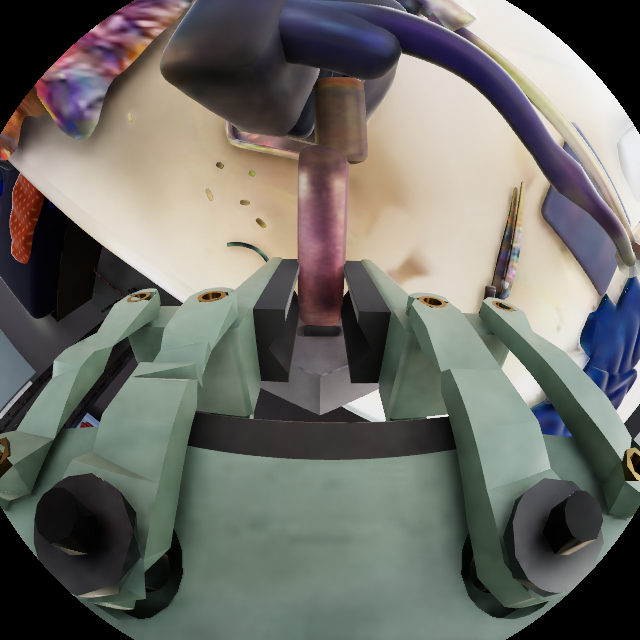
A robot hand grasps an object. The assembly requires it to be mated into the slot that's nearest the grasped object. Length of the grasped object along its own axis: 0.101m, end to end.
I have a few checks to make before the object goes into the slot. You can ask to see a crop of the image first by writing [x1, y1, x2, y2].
[220, 150, 440, 370]
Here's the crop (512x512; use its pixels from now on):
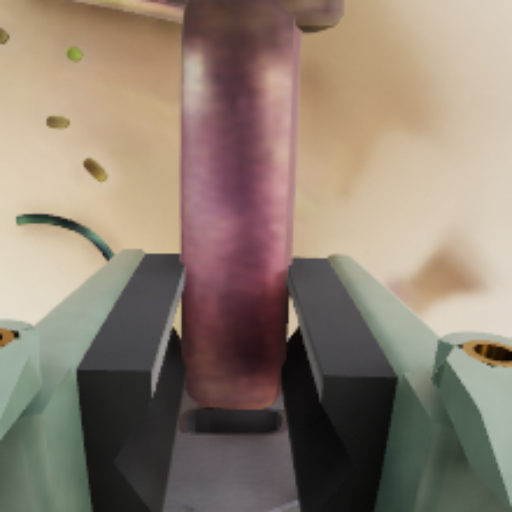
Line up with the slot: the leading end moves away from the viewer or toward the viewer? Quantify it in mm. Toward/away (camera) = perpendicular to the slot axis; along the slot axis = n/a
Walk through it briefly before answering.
Leading end at (235,404), slot at (234,421)
Gap along the axis ≈ 6.3 mm
Pushed straight in, it lands at (235,433)
Its miss has a component of 12.8 px toward the viewer
Scale that way ≈ 2.6 px/mm
Offset = 12.8 / 2.6 = 4.9 mm
Answer: away, 4.9 mm
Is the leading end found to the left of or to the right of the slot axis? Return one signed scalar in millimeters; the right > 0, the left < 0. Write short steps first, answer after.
Leading end at (235,404), slot at (234,421)
Gap along the axis ≈ 6.3 mm
Pushed straight in, it lands at (235,433)
Its miss has a component of 1.4 px to the right
Scale that way ≈ 5.18 px/mm
Offset = 1.4 / 5.18 = 0.3 mm
Answer: 0.3
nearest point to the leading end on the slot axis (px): (234,392)
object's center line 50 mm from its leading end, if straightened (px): (238,123)
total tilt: 1 degree
